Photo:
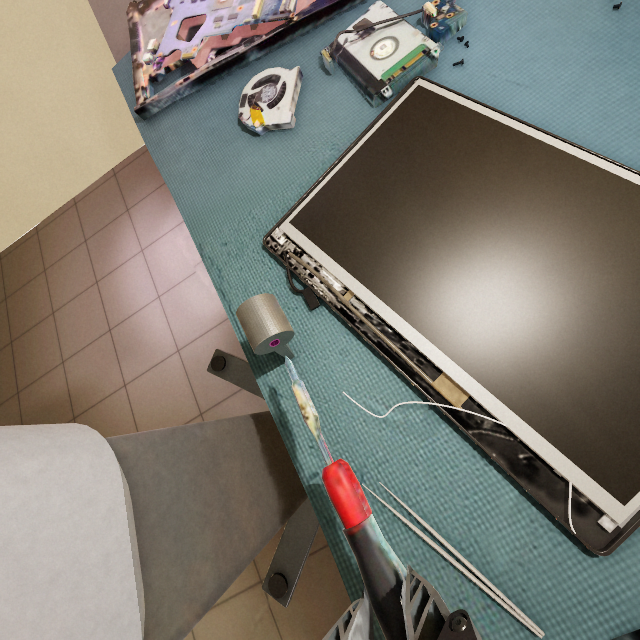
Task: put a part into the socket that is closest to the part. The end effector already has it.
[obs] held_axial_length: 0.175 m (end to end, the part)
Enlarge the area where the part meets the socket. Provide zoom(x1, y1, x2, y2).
zoom(250, 320, 350, 420)
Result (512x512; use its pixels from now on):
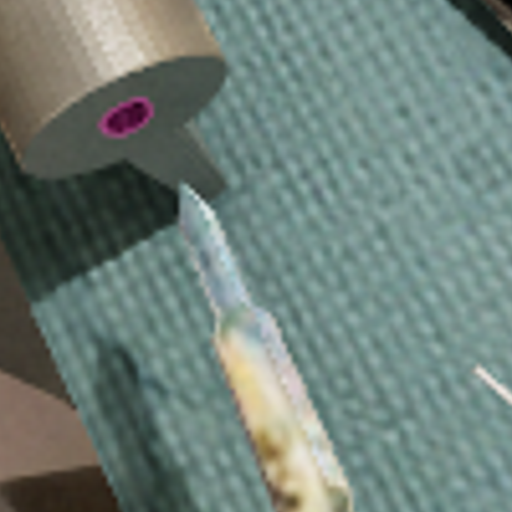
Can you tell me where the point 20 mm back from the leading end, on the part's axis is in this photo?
(246, 315)
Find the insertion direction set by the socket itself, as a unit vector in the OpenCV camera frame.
[-0.48, -0.81, 0.34]
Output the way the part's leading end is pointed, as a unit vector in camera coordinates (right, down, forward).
[-0.47, -0.78, 0.42]
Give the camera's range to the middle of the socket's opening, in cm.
19.7 cm
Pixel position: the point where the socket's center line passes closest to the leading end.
(162, 186)
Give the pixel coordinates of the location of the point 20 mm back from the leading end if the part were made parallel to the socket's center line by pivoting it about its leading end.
(248, 317)
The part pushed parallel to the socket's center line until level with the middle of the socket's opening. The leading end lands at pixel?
(146, 119)
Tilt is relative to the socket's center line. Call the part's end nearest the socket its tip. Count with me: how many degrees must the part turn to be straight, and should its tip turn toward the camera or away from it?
5 degrees, toward the camera.
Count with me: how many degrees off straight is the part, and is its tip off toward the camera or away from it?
5 degrees, away from the camera.
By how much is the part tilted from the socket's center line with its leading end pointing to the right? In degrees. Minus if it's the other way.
0
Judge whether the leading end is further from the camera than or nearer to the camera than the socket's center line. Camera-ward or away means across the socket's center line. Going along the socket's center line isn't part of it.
Further
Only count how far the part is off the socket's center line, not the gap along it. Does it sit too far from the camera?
Yes.
